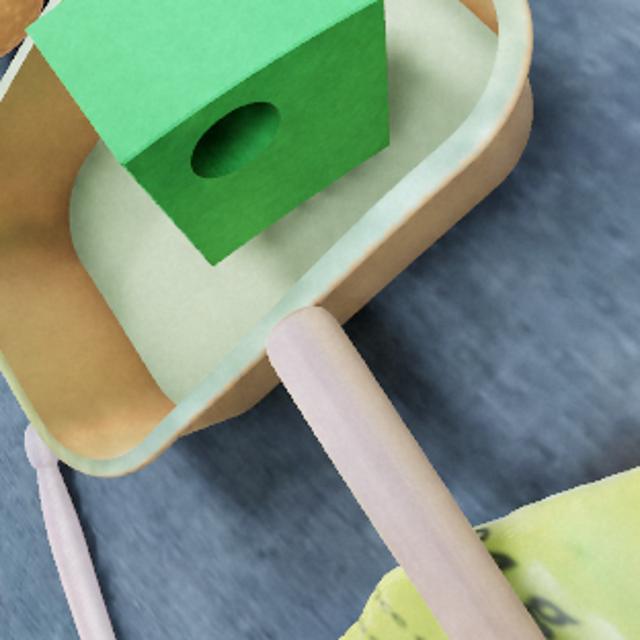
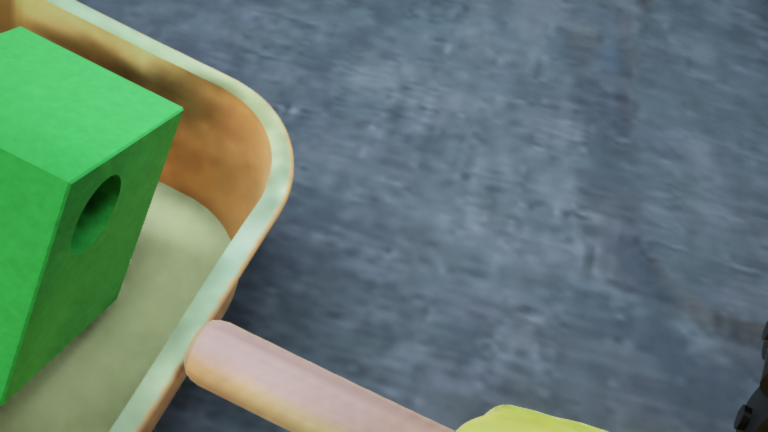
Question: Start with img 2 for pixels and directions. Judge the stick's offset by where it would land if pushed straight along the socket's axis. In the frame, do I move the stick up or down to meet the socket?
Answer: up
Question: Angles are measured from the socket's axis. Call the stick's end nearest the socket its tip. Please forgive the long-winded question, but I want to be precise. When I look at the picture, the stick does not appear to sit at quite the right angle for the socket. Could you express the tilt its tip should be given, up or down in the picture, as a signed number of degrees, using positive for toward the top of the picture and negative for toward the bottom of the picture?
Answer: +2°
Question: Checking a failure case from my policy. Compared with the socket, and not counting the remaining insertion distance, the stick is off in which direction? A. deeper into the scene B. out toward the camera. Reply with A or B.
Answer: B
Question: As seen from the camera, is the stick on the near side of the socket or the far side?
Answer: near
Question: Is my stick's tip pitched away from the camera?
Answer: Yes.
